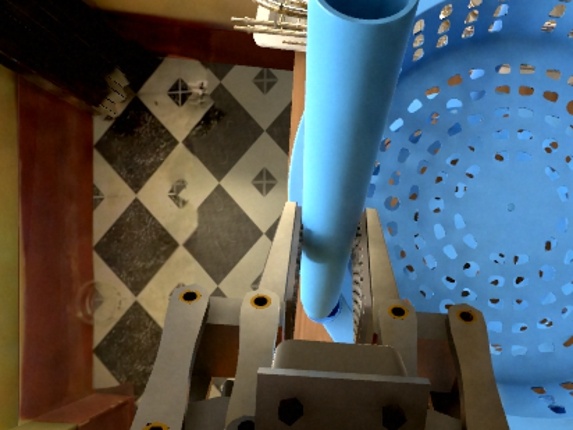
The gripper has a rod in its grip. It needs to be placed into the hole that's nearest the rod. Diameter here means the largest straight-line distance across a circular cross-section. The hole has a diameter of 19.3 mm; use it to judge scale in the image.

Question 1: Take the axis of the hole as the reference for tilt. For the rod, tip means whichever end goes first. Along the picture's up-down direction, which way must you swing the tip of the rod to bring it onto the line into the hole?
Upward

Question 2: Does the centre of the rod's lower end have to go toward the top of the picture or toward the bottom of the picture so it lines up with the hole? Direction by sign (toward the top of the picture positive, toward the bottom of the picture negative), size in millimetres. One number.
0.3

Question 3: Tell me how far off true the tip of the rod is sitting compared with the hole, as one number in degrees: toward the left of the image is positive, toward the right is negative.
9°

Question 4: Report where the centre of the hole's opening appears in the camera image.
(323, 304)

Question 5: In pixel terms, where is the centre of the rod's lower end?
(318, 305)

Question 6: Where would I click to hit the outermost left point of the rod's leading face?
(303, 304)

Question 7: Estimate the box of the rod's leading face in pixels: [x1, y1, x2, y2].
[303, 291, 333, 319]

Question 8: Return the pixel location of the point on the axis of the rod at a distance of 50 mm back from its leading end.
(322, 275)

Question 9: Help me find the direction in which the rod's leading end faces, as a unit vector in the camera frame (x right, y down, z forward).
[-0.07, 0.39, 0.92]

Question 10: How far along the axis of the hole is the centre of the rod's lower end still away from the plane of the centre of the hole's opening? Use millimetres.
Unclear from nearly end-on: roughly 0 to 15 mm. A look from the side would help.

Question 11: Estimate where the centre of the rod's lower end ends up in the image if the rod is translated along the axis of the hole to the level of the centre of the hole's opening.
(319, 304)

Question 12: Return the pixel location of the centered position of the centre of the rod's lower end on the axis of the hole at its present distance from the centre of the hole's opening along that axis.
(322, 304)

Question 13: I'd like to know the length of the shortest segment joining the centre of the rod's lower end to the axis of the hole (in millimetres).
2.3 mm
